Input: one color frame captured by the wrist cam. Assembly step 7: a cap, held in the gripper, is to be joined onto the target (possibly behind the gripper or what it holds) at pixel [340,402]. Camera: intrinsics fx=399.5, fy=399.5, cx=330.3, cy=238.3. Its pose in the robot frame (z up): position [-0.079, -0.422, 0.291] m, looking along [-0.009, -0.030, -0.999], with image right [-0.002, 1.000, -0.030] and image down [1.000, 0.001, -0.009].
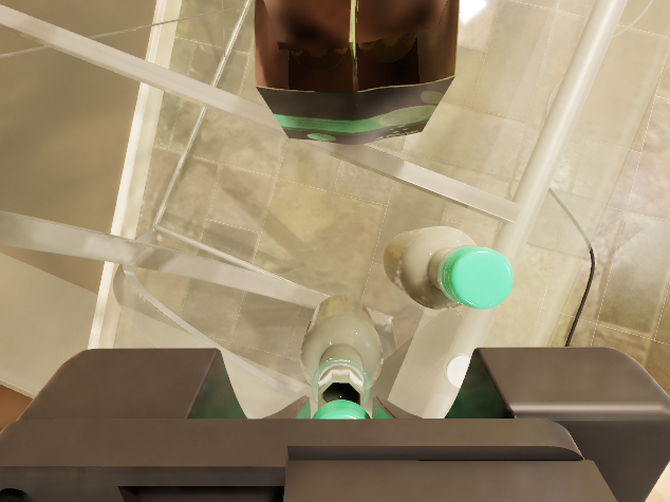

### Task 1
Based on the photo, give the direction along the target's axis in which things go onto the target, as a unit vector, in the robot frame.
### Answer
[0.00, 0.00, -1.00]

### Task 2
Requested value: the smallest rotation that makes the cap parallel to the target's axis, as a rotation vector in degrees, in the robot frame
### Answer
[1, 10, 0]

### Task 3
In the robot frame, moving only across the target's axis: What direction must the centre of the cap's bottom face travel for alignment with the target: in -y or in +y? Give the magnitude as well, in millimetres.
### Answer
0.4 mm -y

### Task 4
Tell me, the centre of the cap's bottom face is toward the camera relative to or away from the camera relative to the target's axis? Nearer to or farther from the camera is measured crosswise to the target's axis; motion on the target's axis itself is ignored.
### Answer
away

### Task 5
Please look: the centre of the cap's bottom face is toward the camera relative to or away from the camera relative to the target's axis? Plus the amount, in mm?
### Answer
8.2 mm away

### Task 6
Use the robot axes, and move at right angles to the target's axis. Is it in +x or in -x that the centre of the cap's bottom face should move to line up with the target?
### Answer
-x

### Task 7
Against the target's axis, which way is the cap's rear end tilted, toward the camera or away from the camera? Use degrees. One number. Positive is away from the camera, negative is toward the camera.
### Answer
-10

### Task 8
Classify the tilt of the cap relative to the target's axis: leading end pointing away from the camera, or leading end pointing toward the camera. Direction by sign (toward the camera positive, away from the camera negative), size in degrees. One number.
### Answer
-10
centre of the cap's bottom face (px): [341, 434]
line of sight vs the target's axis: 22 degrees
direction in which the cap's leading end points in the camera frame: [0.01, 0.18, 0.98]
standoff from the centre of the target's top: 10.9 mm
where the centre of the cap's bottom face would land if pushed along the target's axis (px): [341, 422]
